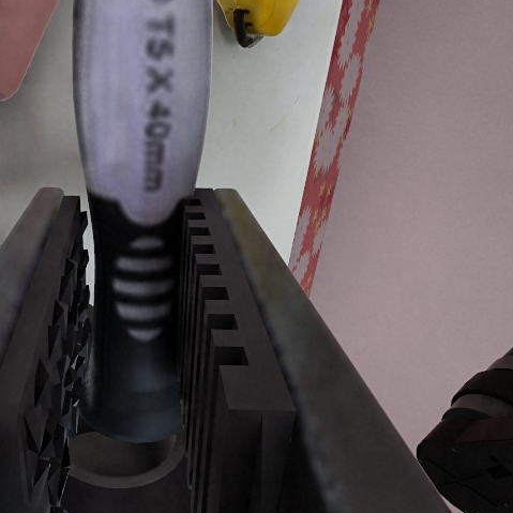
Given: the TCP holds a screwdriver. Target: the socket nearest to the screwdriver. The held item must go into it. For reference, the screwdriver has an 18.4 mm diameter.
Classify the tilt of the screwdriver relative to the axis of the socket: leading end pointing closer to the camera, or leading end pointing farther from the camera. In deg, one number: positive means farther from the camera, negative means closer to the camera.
+1
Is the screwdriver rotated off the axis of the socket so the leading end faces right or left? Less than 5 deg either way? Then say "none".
right
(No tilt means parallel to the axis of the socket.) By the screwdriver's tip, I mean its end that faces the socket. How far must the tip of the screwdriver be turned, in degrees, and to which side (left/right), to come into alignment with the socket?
6 degrees, left
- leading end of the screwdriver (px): x=137, y=402
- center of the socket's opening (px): x=112, y=423
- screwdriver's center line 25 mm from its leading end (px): x=139, y=249
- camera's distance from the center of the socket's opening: 8.5 cm
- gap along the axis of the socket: 4.7 mm
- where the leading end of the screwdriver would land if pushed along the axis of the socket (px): x=133, y=427
